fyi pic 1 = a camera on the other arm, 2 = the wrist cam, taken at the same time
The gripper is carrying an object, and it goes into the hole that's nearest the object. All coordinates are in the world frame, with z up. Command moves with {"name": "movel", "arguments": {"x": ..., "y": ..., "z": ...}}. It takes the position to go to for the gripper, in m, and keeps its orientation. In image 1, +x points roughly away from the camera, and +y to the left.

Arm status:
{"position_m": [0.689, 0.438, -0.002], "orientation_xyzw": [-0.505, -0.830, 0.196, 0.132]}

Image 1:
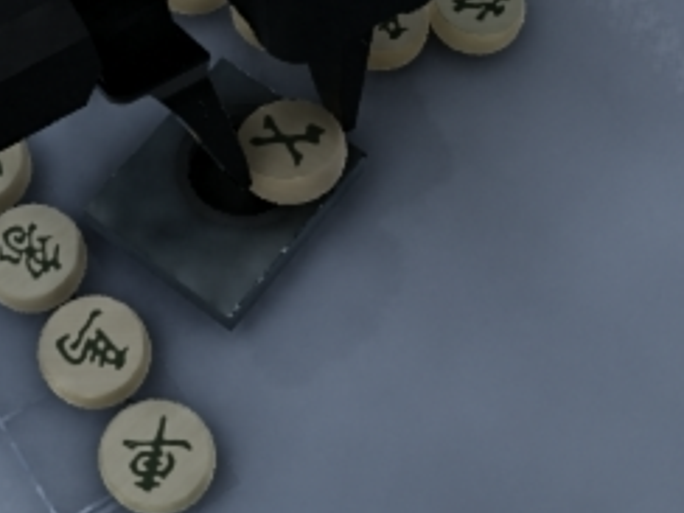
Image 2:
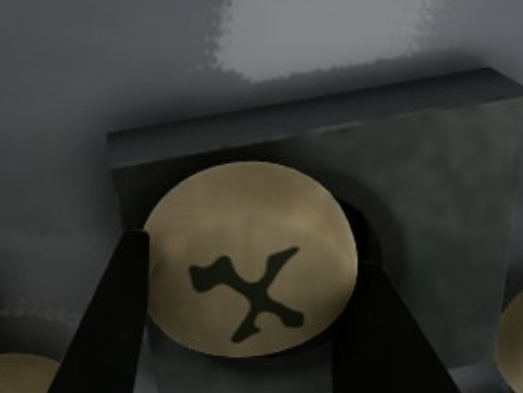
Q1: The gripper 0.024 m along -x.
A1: {"name": "movel", "arguments": {"x": 0.665, "y": 0.438, "z": -0.002}}
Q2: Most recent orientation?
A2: [-0.505, -0.830, 0.196, 0.132]
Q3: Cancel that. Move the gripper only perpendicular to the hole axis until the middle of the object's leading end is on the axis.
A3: {"name": "movel", "arguments": {"x": 0.693, "y": 0.454, "z": -0.002}}
